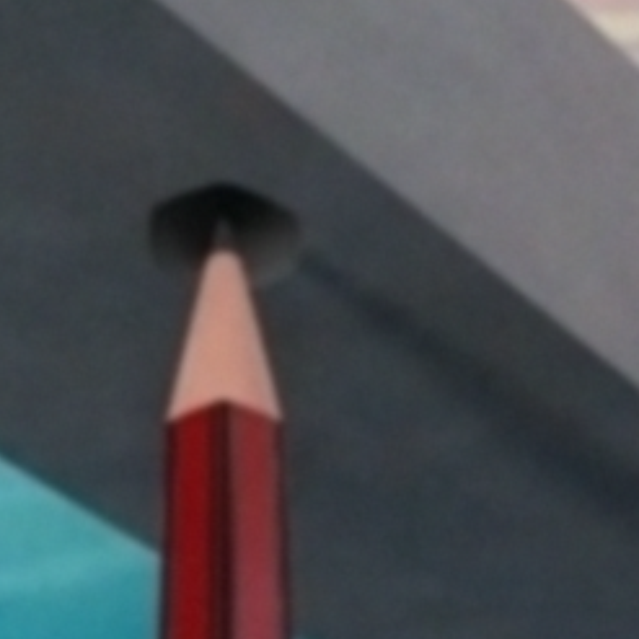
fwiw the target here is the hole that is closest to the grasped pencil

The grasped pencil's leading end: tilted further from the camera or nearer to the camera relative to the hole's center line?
Further

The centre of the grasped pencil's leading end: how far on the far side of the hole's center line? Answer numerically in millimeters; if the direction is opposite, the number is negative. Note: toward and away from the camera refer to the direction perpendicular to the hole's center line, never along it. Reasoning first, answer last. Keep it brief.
Leading end at (223, 221), hole at (224, 240)
Gap along the axis ≈ 2.1 mm
Pushed straight in, it lands at (226, 198)
Its miss has a component of 41.8 px nearer to the camera
Scale that way ≈ 10.11 px/mm
Offset = 41.8 / 10.11 = 4.1 mm
Answer: -4.1

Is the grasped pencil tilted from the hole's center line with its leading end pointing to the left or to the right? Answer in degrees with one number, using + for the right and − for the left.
-4
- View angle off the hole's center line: 48°
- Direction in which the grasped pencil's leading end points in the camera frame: [0.00, -0.53, 0.85]
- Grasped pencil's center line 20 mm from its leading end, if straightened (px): (197, 483)
